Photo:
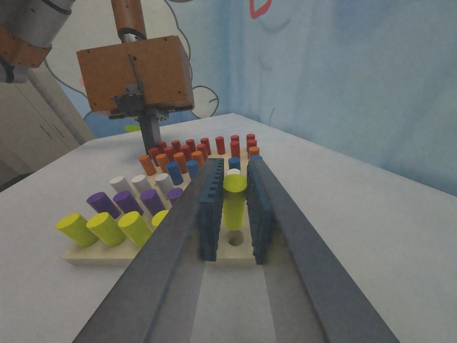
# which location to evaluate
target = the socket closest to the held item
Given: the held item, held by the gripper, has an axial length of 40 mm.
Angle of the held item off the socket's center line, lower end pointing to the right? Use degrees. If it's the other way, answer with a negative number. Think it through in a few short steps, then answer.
Lower end at [233, 221]
30 mm back along its center line: [234, 194]
If it were straight, that would be at [229, 191]
The difference has a component of 4.3 px to the right
At about 1.66 px/mm, that's 4.3 / 1.66 = 2.6 mm
Its upper end leans asin(2.6 / 30) = 5° that way, so its lower end points to the left
So: -5
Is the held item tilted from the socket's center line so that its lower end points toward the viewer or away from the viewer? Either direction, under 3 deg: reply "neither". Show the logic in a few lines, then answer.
If it were straight, the held item would be seen about 35° from end-on
It's seen about 30° from end-on
Its upper end leans 35 - 30 = 5° toward the viewer, so its lower end points away from the viewer
So: away
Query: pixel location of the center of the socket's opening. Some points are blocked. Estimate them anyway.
[235, 237]
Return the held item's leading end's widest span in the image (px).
20 px
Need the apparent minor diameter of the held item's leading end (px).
18 px
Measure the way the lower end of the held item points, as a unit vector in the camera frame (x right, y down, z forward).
[0.01, 0.77, 0.64]
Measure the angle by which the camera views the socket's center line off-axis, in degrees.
29 deg
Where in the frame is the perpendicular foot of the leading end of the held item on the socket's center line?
[233, 221]
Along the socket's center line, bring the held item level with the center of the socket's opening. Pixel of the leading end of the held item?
[235, 237]
